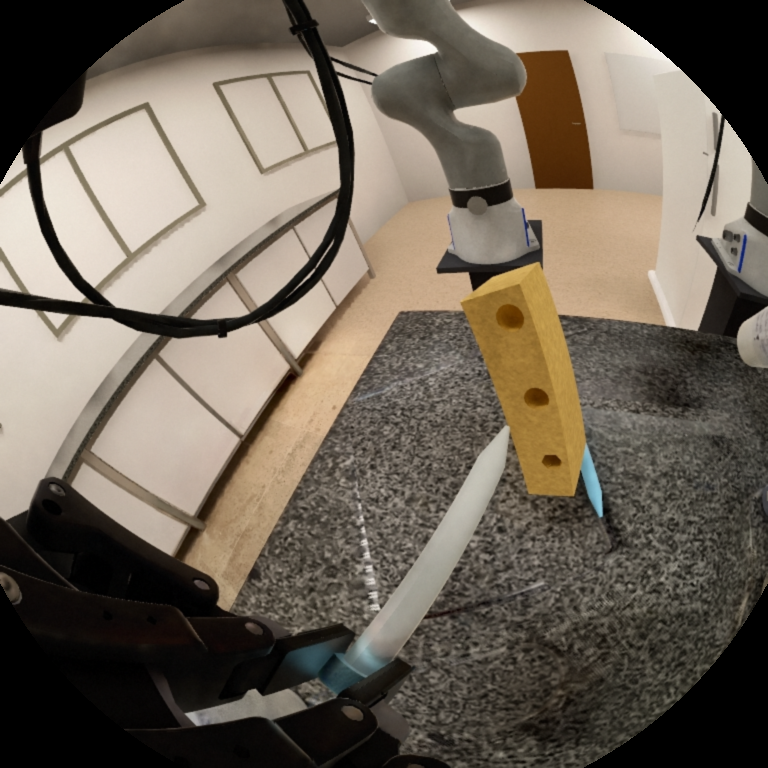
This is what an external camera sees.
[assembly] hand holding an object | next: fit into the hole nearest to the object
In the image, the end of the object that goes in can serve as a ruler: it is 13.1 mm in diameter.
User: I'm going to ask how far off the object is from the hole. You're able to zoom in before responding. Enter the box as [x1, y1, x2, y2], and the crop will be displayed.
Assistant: [430, 370, 600, 540]
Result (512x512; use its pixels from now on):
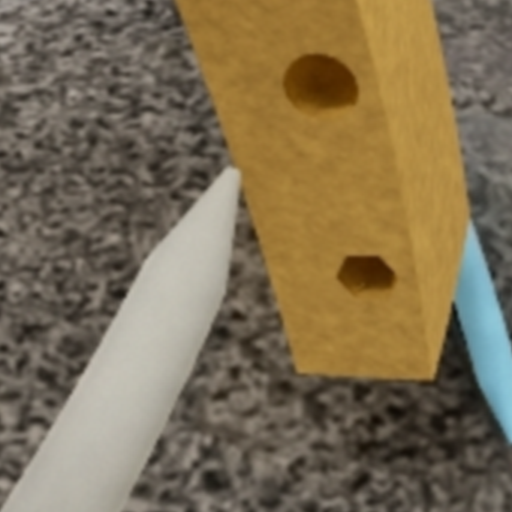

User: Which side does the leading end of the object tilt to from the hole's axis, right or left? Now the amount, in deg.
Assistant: Left, 2 deg

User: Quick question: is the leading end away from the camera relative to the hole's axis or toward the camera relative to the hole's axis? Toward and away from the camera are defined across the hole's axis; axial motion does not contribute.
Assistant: Away

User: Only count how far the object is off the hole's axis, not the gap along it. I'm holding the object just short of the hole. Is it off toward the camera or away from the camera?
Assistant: It's off away from the camera.

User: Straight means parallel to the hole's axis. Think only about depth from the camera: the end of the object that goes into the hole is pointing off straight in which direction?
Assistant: Toward the camera
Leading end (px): [232, 173]
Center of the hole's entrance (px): [320, 87]
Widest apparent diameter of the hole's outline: 77 px
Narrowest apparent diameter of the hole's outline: 63 px
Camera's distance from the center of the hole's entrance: 17.3 cm
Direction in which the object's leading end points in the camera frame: [0.56, -0.61, 0.56]
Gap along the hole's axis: 29.4 mm
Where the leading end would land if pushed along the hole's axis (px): [280, 75]
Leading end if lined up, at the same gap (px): [278, 189]
